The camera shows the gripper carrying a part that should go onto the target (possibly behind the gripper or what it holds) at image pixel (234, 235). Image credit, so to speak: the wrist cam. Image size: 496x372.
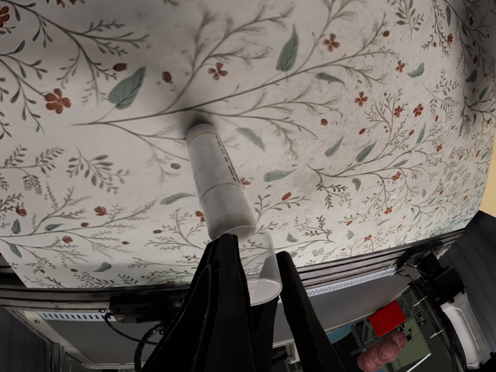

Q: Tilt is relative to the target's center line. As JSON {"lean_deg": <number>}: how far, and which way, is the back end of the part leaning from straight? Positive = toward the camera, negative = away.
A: {"lean_deg": 3}
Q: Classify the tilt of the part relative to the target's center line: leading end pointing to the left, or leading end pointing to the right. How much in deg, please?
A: right, 8°
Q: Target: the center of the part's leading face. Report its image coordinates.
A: x=243, y=244
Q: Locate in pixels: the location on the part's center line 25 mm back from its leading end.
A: x=251, y=293
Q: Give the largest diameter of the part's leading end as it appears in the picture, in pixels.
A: 57 px
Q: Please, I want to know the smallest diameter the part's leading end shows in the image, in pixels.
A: 34 px
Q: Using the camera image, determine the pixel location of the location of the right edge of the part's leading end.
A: x=271, y=238
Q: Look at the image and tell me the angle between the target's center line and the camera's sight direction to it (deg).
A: 54°
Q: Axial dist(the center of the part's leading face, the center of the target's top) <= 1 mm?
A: no
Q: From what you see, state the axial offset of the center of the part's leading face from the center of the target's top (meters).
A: 0.0059 m
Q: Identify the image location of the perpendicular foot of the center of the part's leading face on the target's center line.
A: x=238, y=245
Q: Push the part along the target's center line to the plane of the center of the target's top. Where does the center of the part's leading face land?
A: x=240, y=234
